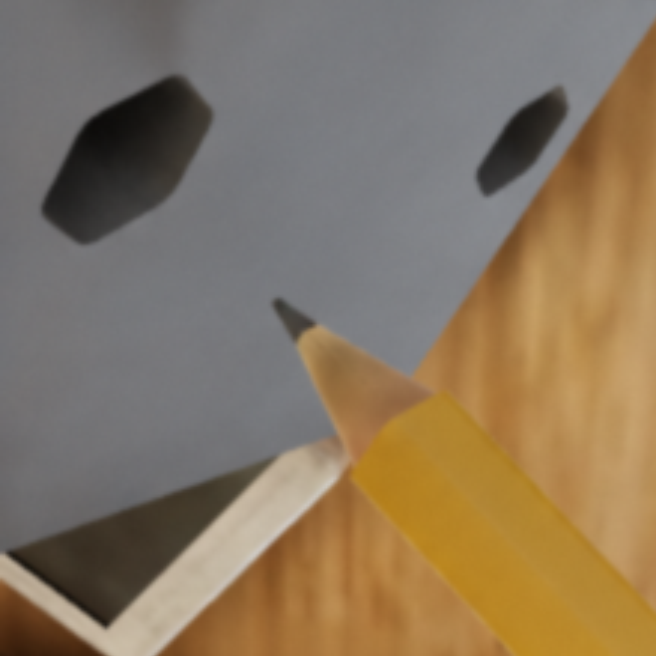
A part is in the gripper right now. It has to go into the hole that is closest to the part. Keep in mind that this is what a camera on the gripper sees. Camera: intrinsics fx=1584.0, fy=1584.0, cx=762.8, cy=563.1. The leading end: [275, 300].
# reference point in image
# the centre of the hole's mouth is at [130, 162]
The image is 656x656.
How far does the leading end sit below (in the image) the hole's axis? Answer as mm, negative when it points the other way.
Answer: 0.4
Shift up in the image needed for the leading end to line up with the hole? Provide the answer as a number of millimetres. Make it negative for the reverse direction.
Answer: 0.4
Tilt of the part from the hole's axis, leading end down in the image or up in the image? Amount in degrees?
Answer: Up, 5.0°
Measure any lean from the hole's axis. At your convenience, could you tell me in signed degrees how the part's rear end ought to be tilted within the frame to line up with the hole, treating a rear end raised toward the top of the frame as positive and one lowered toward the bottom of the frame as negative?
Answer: +5.0°
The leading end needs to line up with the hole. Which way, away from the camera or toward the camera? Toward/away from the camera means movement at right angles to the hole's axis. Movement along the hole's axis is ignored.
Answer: Toward
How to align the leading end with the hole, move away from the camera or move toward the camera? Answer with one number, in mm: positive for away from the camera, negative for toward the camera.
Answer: -3.9
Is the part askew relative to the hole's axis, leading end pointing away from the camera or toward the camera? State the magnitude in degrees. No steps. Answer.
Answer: Away, 6.8°
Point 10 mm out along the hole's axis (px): [262, 279]
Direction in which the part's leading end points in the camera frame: [-0.68, -0.71, 0.17]
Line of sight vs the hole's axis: 62.4°
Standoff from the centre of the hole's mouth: 9.8 mm
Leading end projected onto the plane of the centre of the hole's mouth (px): [151, 190]
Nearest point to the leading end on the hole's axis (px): [259, 277]
